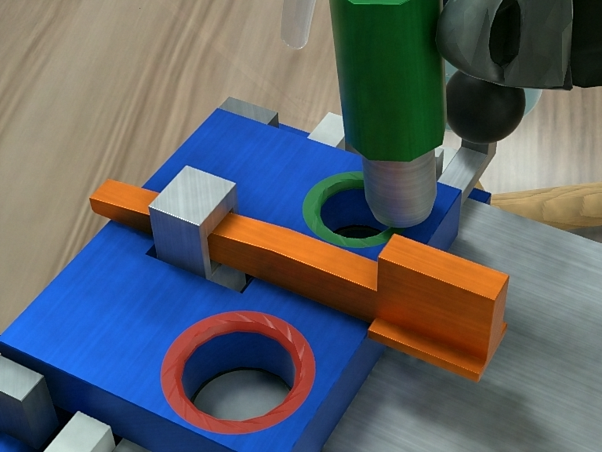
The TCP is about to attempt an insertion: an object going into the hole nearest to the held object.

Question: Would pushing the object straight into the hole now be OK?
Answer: No. Tilt the object's upper end 5° to the right, pivoting on its leading end. Move the object 0.011 m to the left and 0.002 m further from the camera. Then guide it straight in.

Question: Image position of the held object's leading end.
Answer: x=402, y=208

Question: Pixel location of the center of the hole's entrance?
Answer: x=357, y=208

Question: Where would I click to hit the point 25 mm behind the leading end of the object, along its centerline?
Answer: x=395, y=126

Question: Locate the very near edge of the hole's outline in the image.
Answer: x=356, y=237

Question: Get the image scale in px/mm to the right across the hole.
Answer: 4.1

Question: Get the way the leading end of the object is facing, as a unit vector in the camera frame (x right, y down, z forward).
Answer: [0.12, 0.73, 0.67]

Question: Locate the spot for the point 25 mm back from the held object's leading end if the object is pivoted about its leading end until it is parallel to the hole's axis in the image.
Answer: x=405, y=128

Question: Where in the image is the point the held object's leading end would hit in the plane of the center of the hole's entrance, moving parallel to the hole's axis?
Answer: x=401, y=214
